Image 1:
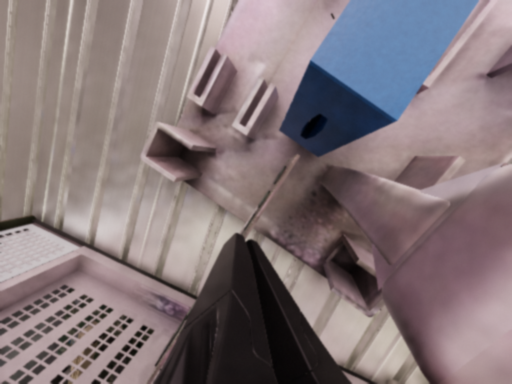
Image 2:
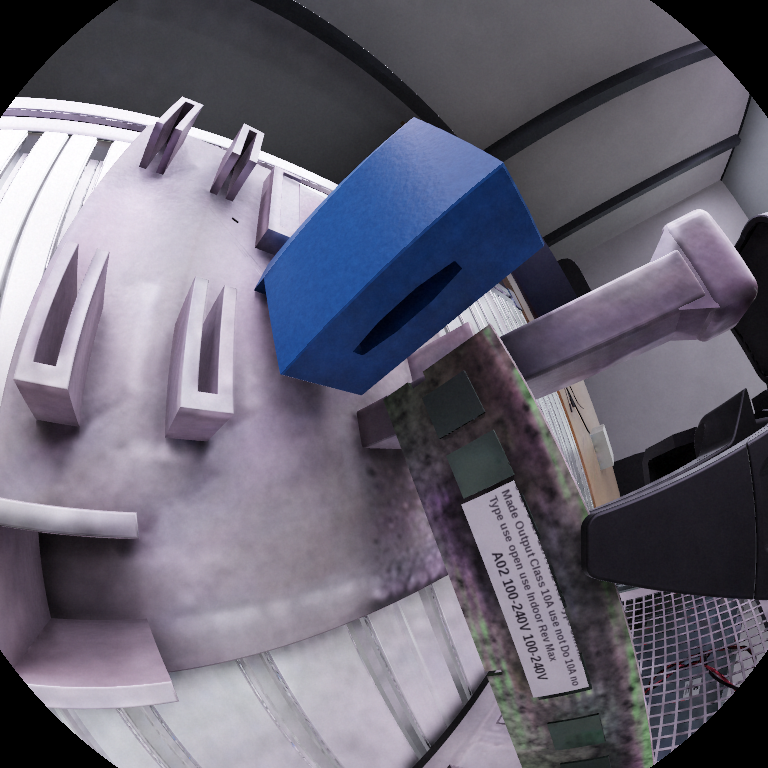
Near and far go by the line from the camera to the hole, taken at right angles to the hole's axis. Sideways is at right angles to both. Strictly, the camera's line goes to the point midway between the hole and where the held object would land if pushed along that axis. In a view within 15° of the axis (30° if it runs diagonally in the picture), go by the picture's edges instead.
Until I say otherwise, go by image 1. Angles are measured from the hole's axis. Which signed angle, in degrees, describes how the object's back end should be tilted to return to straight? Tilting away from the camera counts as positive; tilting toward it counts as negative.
-3°
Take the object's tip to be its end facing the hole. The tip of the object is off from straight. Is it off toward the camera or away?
toward
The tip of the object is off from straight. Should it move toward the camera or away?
away
